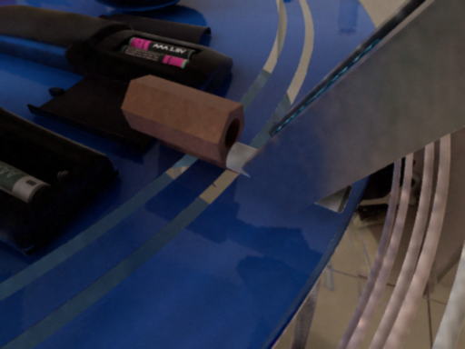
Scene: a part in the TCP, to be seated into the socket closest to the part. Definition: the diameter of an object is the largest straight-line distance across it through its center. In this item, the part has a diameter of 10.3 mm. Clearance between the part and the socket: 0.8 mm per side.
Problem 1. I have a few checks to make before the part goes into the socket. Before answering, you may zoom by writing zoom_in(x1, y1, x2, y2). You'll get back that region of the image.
zoom_in(160, 100, 270, 210)
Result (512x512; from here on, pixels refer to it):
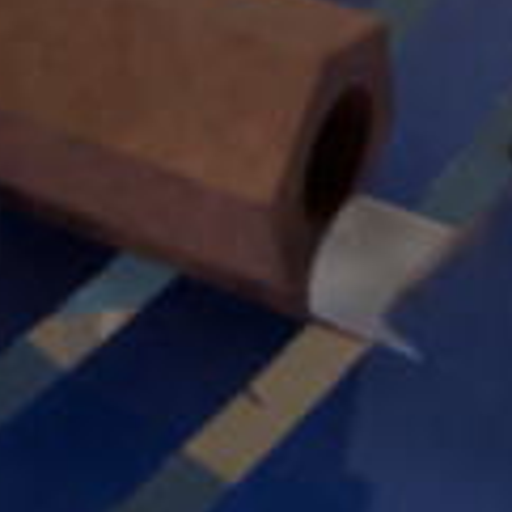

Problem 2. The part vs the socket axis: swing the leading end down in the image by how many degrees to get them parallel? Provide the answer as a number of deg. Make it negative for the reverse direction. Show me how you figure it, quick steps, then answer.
Leading end at (325, 250)
10 mm back along its center line: (438, 295)
If it were straight, that would be at (439, 292)
The difference has a component of 2.4 px down in the image
At about 12.88 px/mm, that's 2.4 / 12.88 = 0.2 mm
Its rear end leans asin(0.2 / 10) = 1° that way, so its leading end points up in the image
Final answer: 1
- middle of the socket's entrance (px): (337, 156)
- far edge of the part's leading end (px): (344, 255)
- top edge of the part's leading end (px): (347, 190)
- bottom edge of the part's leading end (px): (302, 310)
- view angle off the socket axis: 70 degrees
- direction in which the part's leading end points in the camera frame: [-0.89, -0.36, 0.29]
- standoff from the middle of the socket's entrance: 1.9 mm
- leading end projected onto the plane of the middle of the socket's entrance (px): (304, 243)
